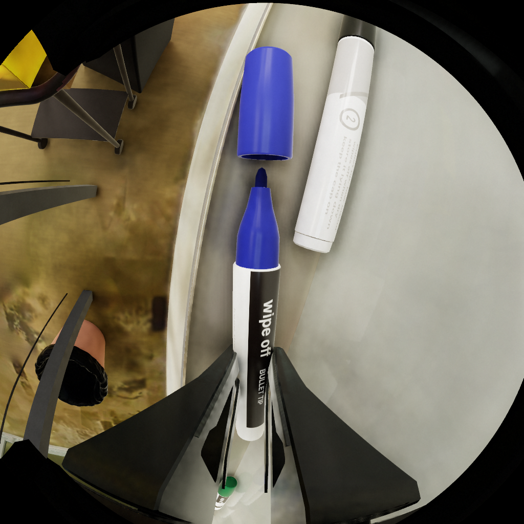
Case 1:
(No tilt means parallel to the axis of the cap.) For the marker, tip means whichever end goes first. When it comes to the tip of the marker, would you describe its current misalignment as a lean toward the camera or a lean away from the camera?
Away

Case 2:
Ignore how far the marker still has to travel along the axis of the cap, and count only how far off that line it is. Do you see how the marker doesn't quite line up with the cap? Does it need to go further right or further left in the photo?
It needs to go further right.

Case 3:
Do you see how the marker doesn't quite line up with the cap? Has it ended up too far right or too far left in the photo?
It's ended up too far left.
